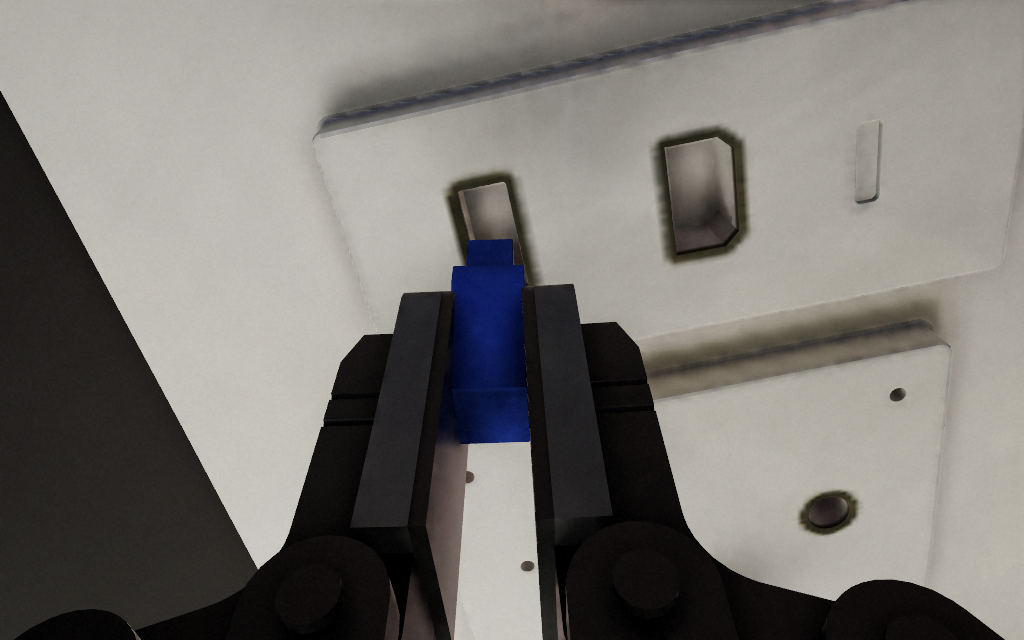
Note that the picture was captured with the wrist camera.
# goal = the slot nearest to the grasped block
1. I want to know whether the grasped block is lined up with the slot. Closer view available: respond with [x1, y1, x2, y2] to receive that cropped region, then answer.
[330, 50, 660, 380]
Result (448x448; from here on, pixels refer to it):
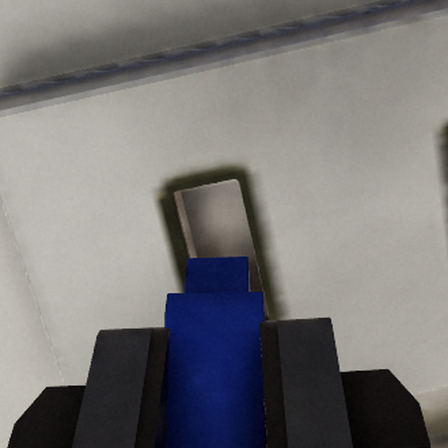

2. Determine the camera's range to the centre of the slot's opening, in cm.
12.1 cm

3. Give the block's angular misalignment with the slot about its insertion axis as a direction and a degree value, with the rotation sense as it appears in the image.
clockwise 7.5 deg

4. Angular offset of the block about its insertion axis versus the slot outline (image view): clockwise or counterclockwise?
clockwise

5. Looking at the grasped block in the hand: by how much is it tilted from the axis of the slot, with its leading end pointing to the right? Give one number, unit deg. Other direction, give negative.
2.2

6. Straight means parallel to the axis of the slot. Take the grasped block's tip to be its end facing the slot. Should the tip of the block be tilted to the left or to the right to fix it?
The tip should be tilted to the left.

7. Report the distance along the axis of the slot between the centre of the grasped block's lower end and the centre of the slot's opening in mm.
20 mm

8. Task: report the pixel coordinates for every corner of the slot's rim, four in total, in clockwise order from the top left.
[173, 193], [240, 179], [269, 319], [207, 332]

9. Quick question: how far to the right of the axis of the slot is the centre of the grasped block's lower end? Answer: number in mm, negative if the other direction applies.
0

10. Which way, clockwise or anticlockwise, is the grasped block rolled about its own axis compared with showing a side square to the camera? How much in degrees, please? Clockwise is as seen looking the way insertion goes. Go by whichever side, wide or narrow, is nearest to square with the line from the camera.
anticlockwise, 5.5 degrees

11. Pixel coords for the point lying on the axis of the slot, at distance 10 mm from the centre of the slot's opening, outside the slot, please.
[224, 289]

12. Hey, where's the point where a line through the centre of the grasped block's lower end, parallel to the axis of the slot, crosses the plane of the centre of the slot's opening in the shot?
[221, 258]

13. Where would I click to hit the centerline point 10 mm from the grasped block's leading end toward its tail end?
[222, 382]

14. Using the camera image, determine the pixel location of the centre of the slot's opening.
[223, 258]

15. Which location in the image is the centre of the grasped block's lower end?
[224, 325]

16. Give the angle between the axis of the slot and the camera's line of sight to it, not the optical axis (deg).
21.2 degrees

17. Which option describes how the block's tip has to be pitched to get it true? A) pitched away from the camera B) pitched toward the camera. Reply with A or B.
A

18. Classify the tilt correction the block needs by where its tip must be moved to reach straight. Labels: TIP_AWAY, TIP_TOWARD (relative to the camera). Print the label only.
TIP_AWAY

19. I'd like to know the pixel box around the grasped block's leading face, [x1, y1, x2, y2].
[187, 254, 257, 389]
